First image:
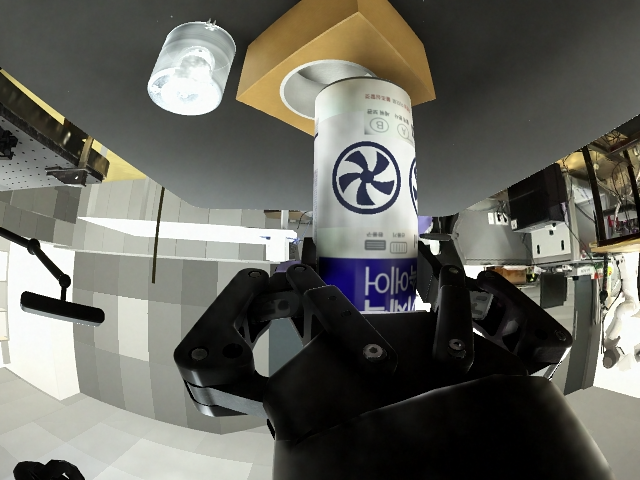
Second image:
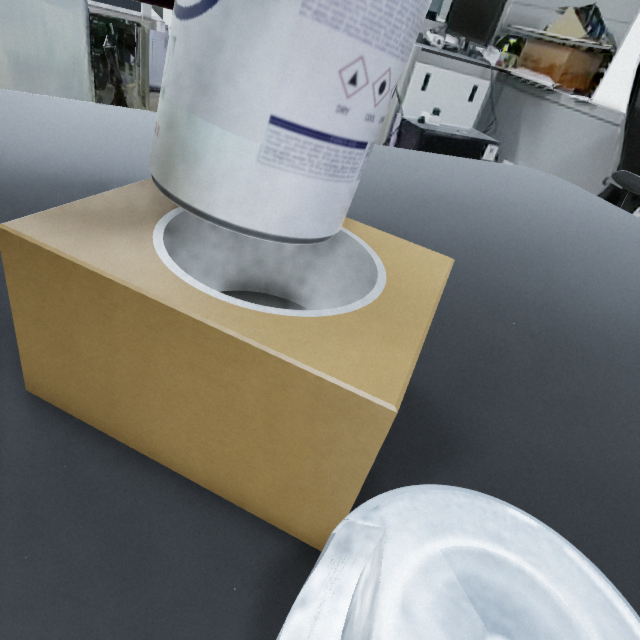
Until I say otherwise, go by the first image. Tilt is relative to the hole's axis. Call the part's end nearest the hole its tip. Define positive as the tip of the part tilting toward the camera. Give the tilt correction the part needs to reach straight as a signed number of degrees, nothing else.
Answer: -7

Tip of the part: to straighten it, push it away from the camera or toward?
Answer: Away

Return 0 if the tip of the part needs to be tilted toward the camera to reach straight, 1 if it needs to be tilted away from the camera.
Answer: 1

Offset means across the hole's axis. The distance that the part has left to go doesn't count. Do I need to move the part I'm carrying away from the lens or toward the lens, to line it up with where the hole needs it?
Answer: I need to move it away from the lens.

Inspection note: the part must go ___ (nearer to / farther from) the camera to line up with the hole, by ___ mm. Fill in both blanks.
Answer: Farther from, 1.4 mm

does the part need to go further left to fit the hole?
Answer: yes

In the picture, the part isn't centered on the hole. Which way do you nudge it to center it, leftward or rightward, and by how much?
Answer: Leftward, 19.8 mm
